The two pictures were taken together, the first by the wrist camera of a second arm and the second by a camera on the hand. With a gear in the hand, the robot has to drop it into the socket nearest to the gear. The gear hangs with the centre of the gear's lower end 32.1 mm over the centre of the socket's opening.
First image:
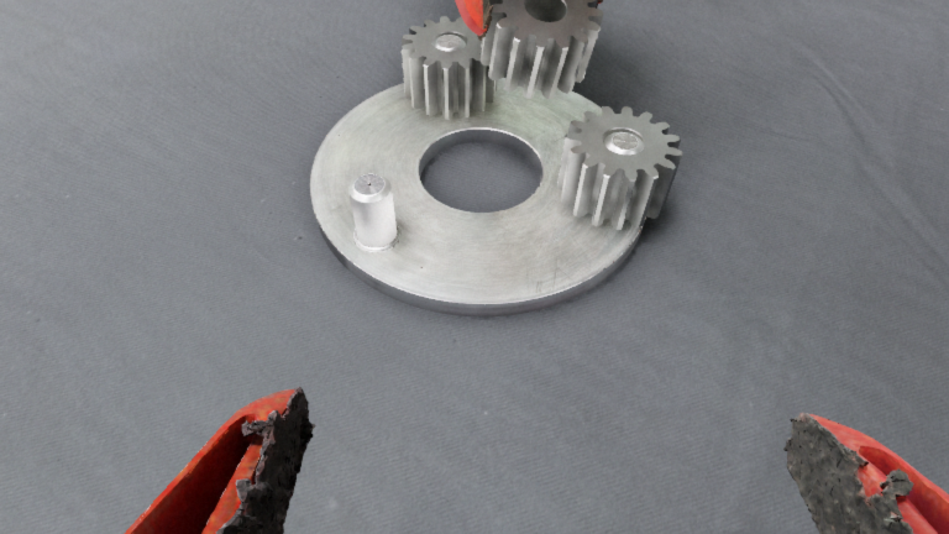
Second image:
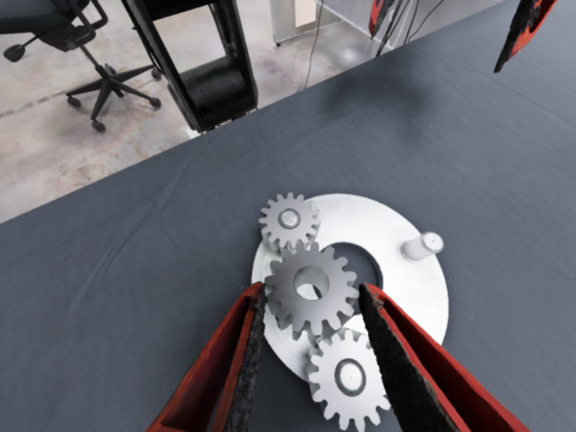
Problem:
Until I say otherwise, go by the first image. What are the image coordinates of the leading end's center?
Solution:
[533, 59]
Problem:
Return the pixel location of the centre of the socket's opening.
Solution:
[480, 167]
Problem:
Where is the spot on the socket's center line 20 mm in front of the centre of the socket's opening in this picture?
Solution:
[481, 127]
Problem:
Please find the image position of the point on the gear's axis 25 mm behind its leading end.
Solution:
[545, 7]
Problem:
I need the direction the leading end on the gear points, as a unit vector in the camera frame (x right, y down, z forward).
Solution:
[-0.10, 0.46, 0.88]
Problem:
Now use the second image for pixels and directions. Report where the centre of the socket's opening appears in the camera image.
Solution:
[346, 276]
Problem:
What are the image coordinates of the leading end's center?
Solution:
[308, 298]
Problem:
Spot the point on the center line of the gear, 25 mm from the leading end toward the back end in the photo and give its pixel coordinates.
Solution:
[311, 282]
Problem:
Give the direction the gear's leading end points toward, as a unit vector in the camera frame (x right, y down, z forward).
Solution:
[0.02, 0.60, 0.80]
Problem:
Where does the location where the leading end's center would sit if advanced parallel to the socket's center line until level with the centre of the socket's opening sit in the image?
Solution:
[305, 300]
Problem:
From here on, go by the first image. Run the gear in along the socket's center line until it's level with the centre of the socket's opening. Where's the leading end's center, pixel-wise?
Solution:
[526, 125]
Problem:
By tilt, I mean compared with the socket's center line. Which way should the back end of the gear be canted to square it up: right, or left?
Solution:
It should be canted left.
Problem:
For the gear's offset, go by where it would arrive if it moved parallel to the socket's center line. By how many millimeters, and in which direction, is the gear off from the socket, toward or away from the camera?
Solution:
29.2 mm away from the camera
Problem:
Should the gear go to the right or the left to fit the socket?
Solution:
It should go to the left.
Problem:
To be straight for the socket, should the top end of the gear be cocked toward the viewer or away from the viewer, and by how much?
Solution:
Away from the viewer, 11°
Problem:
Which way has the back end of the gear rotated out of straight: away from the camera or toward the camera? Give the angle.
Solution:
Toward the camera, 11°
